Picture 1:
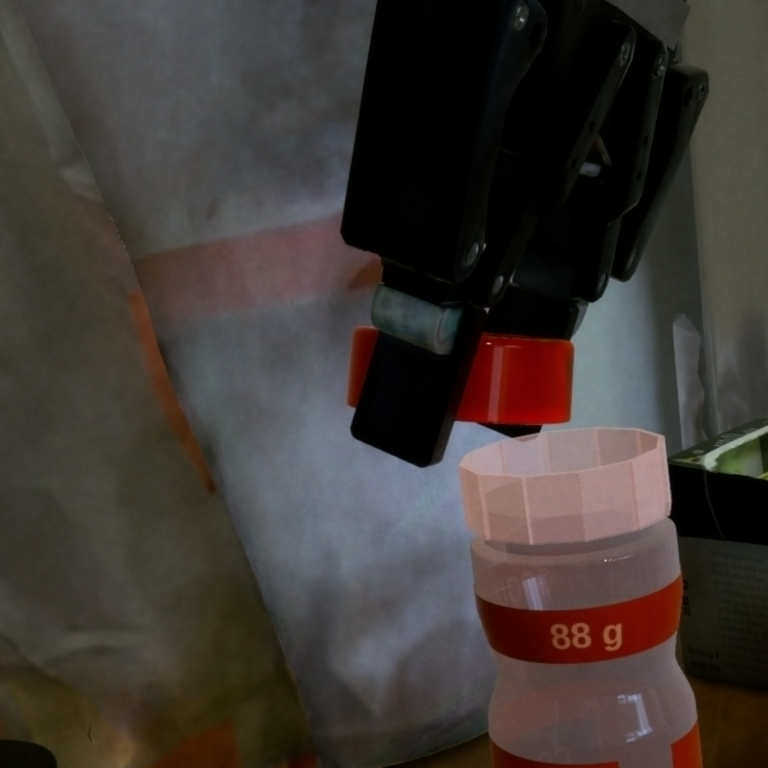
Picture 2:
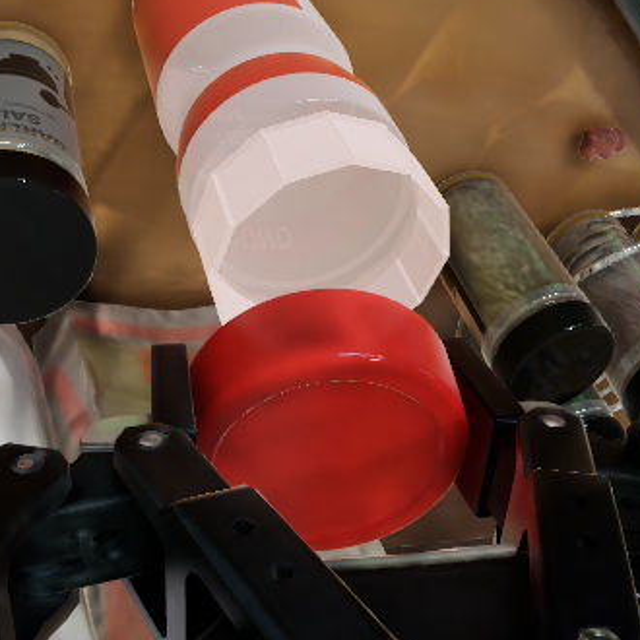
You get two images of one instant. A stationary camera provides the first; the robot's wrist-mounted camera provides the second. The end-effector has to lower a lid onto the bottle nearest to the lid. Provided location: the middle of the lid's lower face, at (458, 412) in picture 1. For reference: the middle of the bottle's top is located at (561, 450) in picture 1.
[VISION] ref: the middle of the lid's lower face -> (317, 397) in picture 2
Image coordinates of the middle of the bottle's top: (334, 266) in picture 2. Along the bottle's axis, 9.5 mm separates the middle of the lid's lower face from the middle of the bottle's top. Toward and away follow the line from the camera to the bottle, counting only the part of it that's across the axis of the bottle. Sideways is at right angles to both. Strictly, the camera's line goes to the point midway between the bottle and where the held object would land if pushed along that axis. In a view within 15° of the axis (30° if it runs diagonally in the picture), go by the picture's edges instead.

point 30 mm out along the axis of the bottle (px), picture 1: (545, 323)
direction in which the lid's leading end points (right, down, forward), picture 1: [-0.07, 1.00, 0.05]
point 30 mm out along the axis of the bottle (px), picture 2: (388, 387)
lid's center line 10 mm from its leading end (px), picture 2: (323, 432)
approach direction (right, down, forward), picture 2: [-0.13, -0.69, 0.71]
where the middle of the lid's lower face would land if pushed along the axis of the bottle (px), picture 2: (305, 363)
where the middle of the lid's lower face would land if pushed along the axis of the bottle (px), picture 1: (463, 451)

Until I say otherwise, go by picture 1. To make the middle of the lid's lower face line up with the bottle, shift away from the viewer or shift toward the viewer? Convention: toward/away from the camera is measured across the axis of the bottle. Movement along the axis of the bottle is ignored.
toward

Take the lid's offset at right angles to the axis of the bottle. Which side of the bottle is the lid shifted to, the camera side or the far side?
The far side, 13 mm.

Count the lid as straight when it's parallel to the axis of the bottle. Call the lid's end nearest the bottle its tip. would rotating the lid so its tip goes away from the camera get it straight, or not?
yes

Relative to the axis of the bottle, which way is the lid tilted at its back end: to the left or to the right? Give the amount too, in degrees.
11.2° right

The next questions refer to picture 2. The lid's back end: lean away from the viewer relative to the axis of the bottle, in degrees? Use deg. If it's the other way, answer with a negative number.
-11.2

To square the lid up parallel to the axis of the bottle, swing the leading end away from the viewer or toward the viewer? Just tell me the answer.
toward
